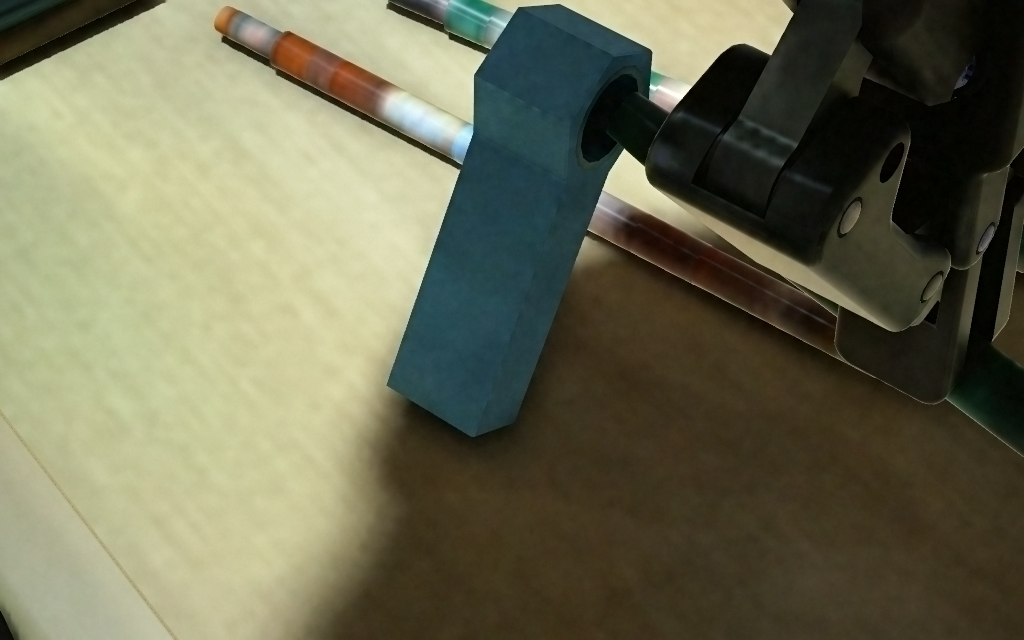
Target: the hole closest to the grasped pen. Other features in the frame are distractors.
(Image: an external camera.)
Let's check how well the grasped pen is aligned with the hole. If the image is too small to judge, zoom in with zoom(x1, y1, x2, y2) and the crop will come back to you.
zoom(490, 0, 660, 170)
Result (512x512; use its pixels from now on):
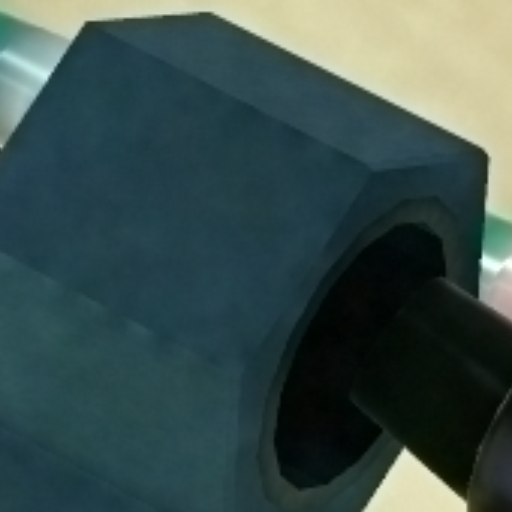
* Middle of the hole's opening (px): (361, 356)
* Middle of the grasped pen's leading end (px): (394, 337)
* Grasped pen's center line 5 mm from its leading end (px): (461, 388)
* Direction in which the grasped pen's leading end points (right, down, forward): [-0.77, -0.60, 0.22]
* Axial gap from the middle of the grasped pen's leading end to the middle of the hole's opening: 2 mm
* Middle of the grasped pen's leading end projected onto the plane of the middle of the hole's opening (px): (369, 325)
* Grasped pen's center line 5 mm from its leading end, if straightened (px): (464, 374)
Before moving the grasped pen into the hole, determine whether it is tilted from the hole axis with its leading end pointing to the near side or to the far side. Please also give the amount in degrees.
Near side, 10.5 degrees
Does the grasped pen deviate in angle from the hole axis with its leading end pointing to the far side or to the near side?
Near side
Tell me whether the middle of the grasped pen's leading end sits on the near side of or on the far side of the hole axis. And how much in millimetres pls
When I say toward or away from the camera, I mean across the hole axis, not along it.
Near side, 1 mm
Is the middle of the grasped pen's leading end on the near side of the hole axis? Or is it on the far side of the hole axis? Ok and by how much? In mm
Near side, 1 mm
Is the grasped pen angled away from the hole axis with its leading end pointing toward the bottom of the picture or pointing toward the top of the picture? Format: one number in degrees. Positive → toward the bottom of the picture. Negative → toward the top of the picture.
-9.0
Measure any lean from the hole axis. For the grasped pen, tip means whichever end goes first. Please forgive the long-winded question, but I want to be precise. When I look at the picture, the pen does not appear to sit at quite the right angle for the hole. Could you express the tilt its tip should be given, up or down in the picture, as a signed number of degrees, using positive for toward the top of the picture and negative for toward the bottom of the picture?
-9.0°
